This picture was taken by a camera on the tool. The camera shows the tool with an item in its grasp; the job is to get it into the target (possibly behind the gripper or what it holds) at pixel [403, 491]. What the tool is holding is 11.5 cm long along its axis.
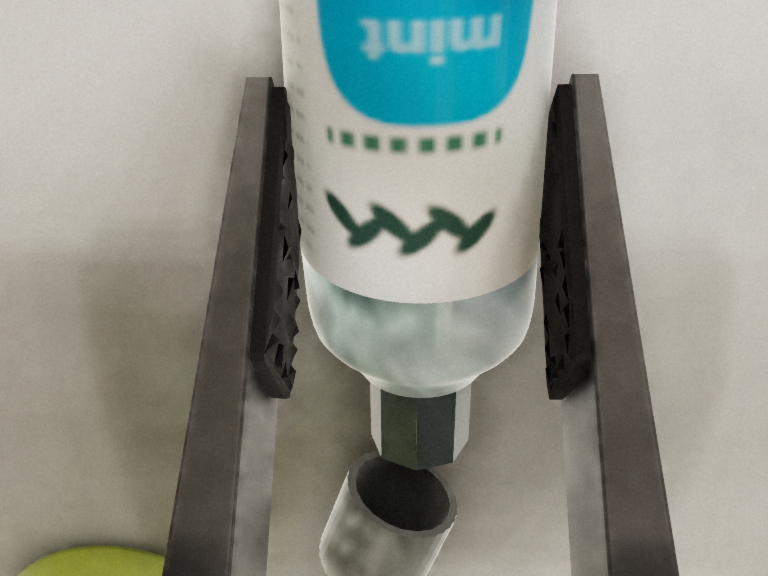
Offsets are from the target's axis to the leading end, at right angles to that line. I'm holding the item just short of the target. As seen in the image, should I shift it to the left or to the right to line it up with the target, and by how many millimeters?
To the right, 1.6 mm
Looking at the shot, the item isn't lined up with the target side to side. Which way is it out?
Left
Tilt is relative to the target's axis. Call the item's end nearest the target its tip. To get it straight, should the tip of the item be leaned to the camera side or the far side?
Lean it 6° to the camera side.
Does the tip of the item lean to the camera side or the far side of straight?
It leans to the far side, by 6°.
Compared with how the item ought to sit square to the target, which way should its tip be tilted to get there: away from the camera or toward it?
Toward it
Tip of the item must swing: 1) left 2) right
1
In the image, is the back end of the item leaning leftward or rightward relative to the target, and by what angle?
Leftward, 18°
